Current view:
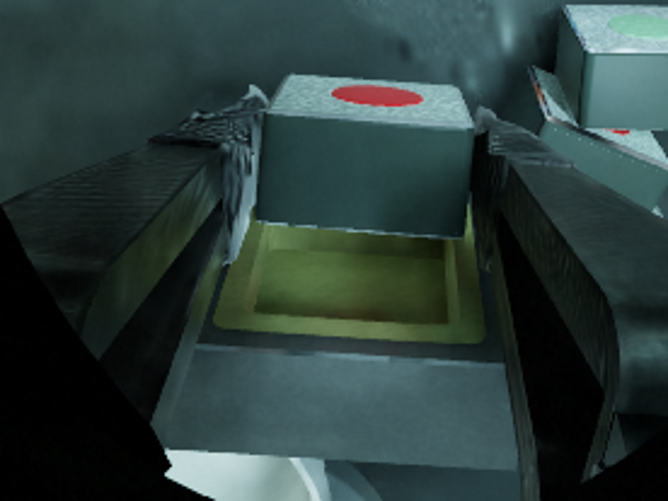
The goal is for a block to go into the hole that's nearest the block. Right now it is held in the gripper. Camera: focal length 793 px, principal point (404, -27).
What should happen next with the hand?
Tilt the block's tail end 15 degrees toward the camera, pivoting on its leading end. Move the block 0.002 m away from the camera. Then guide it straight in.
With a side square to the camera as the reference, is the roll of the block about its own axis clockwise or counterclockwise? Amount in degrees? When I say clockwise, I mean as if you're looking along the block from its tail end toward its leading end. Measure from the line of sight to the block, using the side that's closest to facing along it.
1 degree counterclockwise
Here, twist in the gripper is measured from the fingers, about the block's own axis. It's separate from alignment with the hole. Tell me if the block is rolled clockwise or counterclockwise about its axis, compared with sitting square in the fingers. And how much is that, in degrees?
0 degrees
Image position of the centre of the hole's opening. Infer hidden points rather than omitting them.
(357, 254)
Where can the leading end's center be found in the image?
(362, 204)
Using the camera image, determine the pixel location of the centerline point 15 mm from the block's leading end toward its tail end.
(369, 129)
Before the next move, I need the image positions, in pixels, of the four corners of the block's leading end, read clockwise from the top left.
(277, 171), (450, 186), (469, 245), (251, 227)
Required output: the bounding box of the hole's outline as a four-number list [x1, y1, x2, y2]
[239, 196, 464, 327]
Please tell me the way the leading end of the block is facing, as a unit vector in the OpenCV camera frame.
[-0.09, 1.00, 0.01]
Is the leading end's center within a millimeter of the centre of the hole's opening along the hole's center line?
no
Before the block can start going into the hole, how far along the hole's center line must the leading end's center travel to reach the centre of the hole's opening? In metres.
0.013 m
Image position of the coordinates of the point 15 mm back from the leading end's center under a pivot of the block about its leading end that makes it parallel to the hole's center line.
(368, 135)
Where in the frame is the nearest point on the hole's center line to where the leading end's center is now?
(362, 199)
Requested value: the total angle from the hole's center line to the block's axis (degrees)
15
